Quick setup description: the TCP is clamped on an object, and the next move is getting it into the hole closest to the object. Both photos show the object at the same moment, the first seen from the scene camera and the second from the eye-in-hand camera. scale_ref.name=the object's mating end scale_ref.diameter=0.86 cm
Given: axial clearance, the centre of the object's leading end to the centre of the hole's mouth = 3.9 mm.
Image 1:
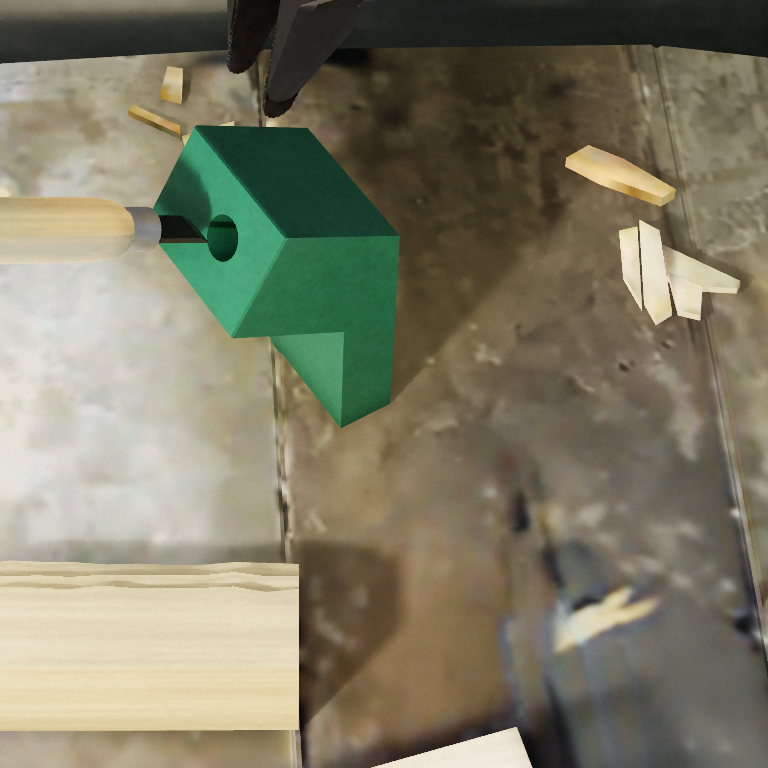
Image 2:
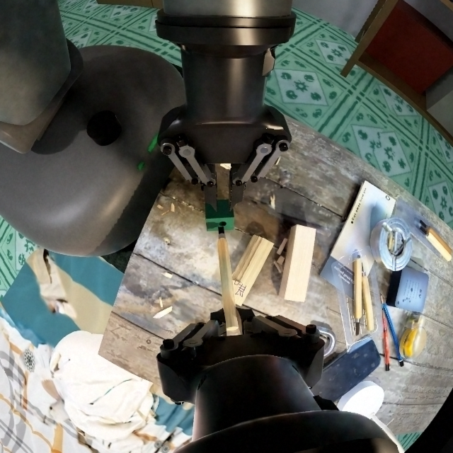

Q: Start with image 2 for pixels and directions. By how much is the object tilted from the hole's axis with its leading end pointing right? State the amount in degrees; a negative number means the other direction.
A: -1
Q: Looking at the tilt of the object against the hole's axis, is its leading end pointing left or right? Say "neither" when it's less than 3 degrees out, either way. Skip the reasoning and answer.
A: neither
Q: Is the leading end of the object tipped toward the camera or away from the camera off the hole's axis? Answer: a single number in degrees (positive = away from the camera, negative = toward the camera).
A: 2
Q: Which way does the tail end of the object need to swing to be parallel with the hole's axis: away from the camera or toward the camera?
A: away
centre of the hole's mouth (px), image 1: (222, 238)
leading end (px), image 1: (200, 230)
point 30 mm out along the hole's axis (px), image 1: (101, 240)
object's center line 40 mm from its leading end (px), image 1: (38, 231)
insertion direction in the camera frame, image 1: [0.71, -0.06, 0.70]
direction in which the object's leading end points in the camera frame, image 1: [0.68, -0.05, 0.73]
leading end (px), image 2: (220, 226)
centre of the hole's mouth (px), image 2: (222, 223)
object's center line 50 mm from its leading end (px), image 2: (224, 261)
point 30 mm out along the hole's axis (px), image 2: (224, 244)
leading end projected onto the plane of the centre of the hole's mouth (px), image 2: (220, 224)
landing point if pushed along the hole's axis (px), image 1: (215, 230)
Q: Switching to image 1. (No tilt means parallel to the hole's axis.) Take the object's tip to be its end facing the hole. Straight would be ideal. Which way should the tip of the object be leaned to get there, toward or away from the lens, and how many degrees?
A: Toward the lens, 2°
